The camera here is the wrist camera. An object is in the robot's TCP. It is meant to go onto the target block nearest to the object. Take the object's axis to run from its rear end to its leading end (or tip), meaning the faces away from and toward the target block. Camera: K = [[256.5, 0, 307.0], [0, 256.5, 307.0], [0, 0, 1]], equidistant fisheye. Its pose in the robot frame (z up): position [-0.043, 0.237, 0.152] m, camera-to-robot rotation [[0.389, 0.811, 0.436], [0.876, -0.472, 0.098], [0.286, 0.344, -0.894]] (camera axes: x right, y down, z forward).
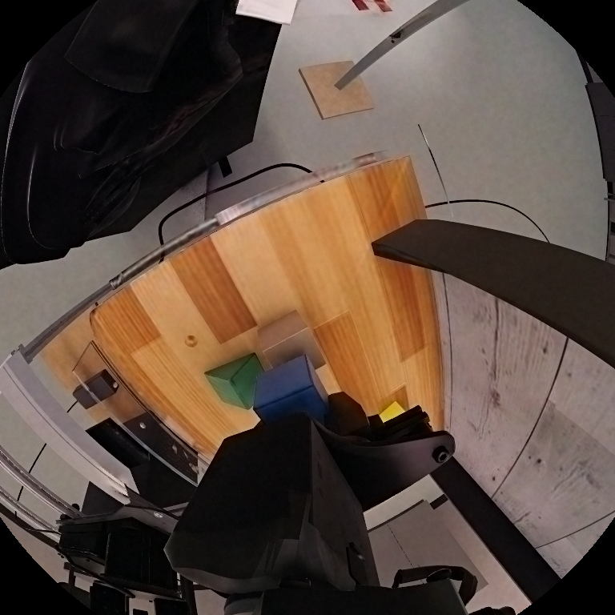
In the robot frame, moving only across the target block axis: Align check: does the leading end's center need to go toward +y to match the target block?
Yes
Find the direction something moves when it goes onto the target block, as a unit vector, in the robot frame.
[0.00, 0.00, -1.00]
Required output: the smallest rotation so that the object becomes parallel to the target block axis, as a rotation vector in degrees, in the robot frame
[-8, 8, 0]
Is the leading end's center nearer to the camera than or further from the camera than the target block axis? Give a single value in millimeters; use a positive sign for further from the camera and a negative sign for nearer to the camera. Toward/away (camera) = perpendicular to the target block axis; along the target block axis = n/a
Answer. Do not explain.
19
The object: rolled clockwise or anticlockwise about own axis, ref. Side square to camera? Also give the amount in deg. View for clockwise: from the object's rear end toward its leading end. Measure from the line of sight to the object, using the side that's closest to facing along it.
18° anticlockwise
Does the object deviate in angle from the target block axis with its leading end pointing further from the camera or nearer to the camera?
Further
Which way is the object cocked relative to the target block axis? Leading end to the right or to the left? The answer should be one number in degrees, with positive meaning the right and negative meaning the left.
8
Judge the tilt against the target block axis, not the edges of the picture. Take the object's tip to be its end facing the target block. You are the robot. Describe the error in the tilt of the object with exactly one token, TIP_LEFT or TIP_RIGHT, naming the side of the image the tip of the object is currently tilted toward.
TIP_RIGHT
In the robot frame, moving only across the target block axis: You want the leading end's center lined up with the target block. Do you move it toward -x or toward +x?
-x
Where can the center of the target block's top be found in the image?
[296, 358]
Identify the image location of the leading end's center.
[305, 404]
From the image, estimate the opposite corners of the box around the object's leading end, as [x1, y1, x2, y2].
[256, 352, 346, 444]
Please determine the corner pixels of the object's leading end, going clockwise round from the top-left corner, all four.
[256, 374], [306, 352], [346, 427], [304, 444]
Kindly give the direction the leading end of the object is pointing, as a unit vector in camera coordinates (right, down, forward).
[-0.11, -0.29, 0.95]
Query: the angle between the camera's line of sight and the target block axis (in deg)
35
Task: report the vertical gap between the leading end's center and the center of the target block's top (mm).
18
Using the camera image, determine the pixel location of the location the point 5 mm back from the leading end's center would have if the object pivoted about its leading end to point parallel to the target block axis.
[307, 410]
